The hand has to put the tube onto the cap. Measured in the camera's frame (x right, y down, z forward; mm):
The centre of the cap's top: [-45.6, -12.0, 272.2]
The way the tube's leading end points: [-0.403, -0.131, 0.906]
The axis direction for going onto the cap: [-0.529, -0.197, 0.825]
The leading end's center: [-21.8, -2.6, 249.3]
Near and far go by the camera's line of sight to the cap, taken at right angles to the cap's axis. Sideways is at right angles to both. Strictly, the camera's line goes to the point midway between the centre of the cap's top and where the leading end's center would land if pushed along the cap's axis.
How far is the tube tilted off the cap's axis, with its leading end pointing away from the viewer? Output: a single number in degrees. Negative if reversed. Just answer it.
9.4
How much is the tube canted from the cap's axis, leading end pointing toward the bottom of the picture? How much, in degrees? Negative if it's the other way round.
0.6
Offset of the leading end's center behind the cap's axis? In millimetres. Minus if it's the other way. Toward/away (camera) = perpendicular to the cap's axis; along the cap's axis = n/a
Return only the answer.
8.2
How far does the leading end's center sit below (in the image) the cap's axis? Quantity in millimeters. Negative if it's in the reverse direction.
0.1
